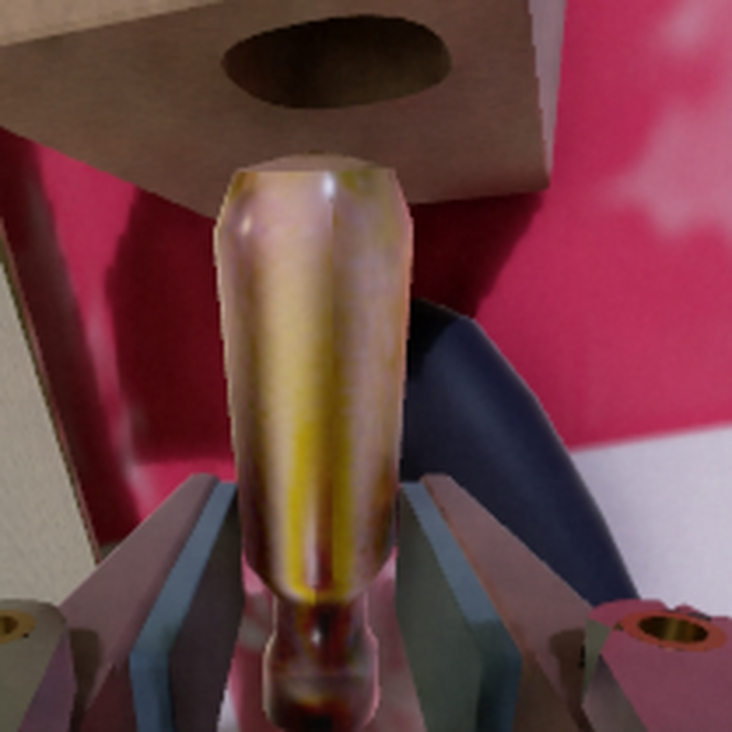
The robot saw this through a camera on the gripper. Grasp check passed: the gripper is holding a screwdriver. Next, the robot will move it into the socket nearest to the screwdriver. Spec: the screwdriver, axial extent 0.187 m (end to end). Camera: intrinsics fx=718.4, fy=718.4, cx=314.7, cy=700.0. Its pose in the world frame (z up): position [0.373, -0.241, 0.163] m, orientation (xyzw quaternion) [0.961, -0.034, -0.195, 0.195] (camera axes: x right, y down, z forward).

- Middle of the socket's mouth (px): (338, 69)
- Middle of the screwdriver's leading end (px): (313, 149)
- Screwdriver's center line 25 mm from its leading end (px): (317, 383)
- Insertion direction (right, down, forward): [-0.03, -0.91, -0.41]
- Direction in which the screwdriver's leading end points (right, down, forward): [-0.02, -0.79, -0.61]
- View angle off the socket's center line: 72.7°
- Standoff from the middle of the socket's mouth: 6.5 mm
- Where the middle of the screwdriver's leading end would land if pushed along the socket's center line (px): (311, 75)

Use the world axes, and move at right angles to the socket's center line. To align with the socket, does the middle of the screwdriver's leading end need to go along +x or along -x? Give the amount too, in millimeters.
3.2 mm +x

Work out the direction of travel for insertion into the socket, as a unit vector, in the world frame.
[0.12, 0.99, 0.00]

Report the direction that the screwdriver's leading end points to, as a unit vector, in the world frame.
[0.21, 0.95, 0.21]

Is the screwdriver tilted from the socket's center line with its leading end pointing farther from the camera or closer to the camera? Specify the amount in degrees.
13.4° closer
